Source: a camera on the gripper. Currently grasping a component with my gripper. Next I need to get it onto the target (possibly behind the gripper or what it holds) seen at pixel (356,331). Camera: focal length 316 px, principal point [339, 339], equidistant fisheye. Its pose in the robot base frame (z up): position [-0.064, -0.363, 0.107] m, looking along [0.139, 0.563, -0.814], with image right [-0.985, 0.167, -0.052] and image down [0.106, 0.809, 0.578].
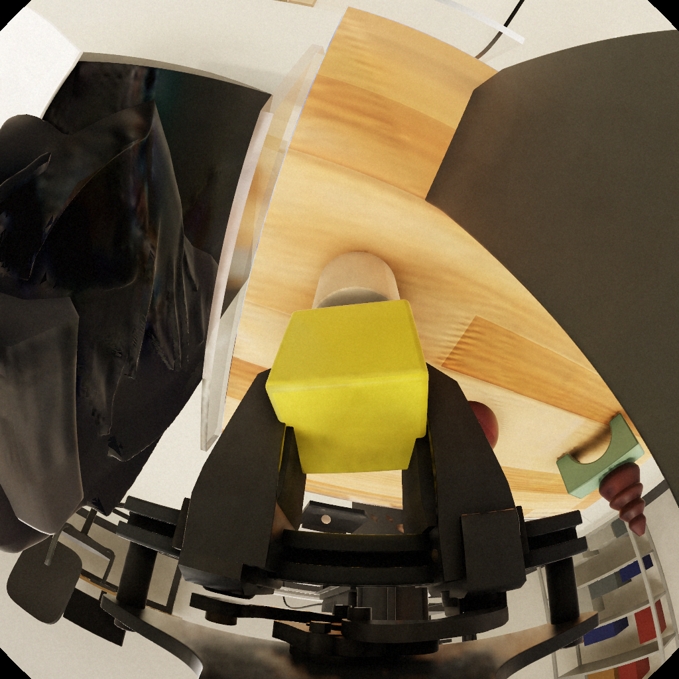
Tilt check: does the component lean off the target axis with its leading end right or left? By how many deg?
0 degrees
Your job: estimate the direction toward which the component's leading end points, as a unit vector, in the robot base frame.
[0.00, 0.02, -1.00]
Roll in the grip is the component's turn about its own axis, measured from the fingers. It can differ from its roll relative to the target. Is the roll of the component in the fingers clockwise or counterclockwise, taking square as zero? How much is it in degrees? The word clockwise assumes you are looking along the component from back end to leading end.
Counterclockwise, 8 degrees
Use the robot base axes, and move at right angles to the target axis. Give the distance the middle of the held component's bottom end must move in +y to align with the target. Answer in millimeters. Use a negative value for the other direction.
0
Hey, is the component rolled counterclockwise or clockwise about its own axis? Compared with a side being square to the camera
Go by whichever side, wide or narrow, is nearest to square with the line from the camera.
Counterclockwise
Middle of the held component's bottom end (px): [356, 351]
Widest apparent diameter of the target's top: 98 px
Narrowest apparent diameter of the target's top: 81 px
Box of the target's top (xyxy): [307, 287, 405, 368]
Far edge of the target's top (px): [356, 369]
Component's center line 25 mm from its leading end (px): [354, 423]
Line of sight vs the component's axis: 36 degrees
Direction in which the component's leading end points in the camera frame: [0.06, -0.56, 0.83]
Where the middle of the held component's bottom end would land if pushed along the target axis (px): [356, 331]
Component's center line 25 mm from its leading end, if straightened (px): [355, 424]
